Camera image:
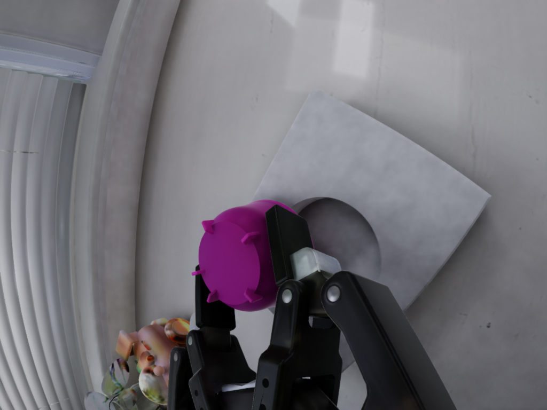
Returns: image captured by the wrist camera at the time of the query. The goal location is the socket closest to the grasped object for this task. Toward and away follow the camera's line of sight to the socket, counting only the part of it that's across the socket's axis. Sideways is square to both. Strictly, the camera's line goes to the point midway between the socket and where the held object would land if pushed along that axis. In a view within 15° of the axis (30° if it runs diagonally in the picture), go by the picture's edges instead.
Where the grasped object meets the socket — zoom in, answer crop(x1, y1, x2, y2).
crop(90, 50, 430, 390)
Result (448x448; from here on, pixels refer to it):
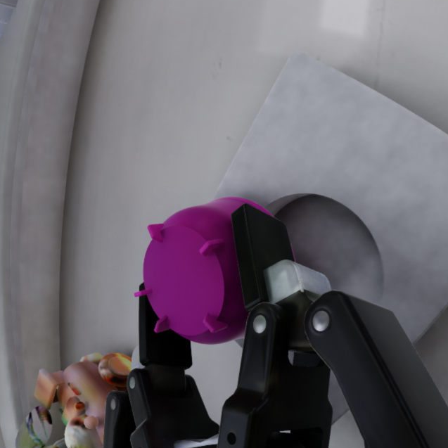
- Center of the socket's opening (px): [303, 274]
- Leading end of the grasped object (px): [232, 268]
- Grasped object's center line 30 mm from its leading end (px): [182, 280]
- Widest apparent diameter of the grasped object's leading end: 142 px
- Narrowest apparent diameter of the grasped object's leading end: 114 px
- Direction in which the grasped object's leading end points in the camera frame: [0.57, -0.01, 0.82]
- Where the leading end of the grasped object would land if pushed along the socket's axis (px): [242, 266]

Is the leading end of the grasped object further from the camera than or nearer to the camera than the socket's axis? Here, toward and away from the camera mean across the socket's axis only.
Further

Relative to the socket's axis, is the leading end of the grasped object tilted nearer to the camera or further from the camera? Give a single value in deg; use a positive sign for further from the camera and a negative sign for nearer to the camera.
0

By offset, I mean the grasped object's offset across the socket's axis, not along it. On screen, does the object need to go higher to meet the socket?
No

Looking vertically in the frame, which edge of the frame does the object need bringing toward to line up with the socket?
The bottom edge

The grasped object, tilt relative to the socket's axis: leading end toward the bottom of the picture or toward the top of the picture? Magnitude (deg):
Down, 1 degree
